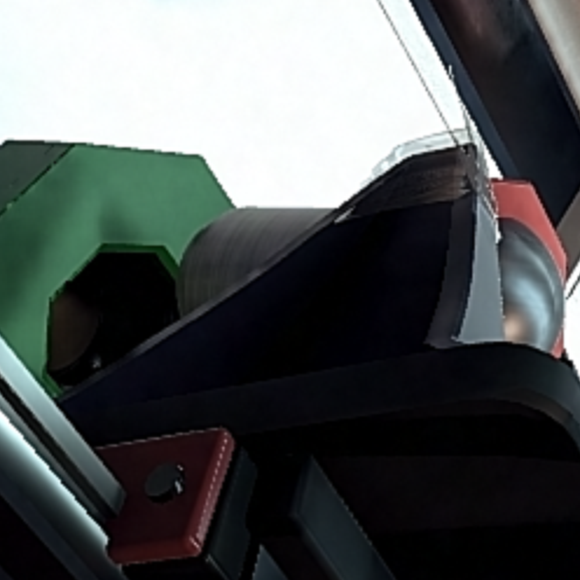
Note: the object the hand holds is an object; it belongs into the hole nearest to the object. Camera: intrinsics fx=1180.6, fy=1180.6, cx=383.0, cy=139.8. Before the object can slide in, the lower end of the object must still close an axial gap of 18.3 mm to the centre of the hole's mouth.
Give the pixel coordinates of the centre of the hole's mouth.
[124, 332]

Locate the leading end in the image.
[224, 284]

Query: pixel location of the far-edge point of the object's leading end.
[271, 296]

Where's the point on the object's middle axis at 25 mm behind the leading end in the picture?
[343, 292]

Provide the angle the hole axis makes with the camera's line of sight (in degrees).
36.8

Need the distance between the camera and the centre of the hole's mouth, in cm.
20.3 cm

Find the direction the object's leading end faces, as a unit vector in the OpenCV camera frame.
[-0.78, 0.03, 0.63]

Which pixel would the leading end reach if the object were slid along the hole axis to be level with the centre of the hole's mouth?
[155, 271]

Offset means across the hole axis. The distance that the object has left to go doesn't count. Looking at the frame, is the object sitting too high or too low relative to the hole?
Too high

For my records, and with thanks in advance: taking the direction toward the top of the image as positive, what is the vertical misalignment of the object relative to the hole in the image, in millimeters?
+10.9 mm

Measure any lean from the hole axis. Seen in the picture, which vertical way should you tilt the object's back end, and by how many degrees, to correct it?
Down, 4.4°

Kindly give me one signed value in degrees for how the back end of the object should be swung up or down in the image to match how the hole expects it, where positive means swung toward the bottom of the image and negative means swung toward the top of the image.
+4.4°

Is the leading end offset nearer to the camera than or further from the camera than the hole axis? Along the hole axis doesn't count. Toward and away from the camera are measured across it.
further

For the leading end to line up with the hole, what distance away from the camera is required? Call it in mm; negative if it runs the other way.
-3.1

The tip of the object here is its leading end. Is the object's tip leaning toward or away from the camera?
It's leaning toward the camera.

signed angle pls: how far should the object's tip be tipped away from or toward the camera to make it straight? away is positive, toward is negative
+2.4°

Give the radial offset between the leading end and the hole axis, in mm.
11.4
